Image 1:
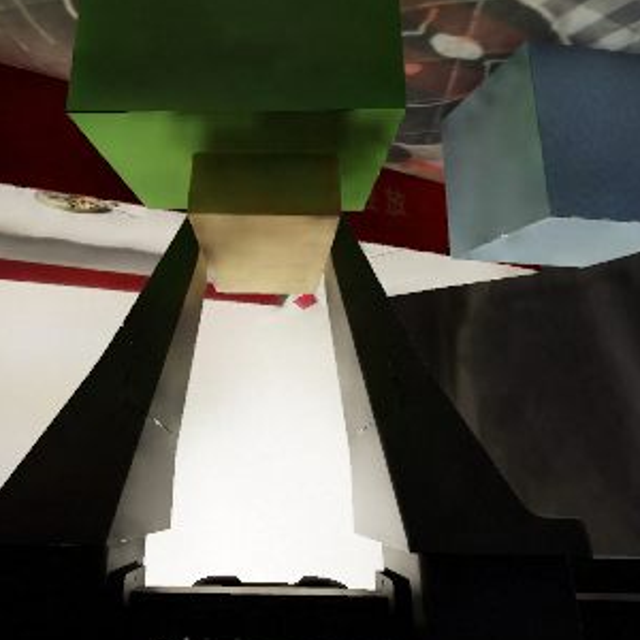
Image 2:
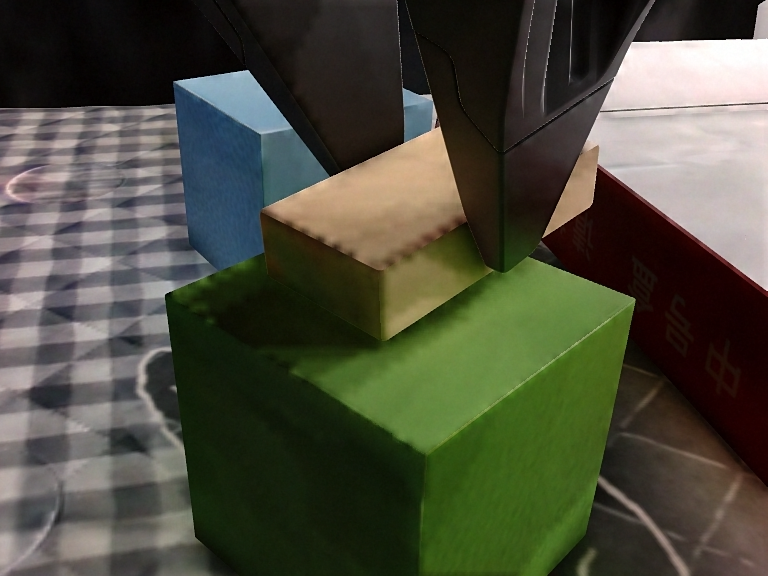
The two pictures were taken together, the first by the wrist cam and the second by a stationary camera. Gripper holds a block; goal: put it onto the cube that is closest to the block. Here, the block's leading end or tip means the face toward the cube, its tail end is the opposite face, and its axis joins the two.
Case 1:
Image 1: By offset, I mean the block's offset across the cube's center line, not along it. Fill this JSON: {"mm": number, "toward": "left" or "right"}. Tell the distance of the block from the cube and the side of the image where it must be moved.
{"mm": 5, "toward": "left"}
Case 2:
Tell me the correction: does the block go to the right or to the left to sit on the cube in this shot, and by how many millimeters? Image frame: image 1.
To the left, 5 millimeters
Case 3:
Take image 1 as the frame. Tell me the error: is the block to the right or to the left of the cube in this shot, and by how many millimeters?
To the right, 5 millimeters
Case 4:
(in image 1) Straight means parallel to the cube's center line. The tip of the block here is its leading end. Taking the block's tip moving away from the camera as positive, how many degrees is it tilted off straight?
5°
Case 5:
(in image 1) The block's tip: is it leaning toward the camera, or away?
away
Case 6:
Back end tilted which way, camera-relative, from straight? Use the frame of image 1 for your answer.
Toward the camera.
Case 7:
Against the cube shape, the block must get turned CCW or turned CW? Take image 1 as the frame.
CCW
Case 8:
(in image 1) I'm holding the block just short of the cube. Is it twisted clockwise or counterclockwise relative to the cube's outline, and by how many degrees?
Clockwise, 2 degrees.
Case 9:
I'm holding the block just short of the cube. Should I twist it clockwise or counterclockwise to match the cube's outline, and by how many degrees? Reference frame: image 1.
Counterclockwise, 2 degrees.
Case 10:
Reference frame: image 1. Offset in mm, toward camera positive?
-14 mm
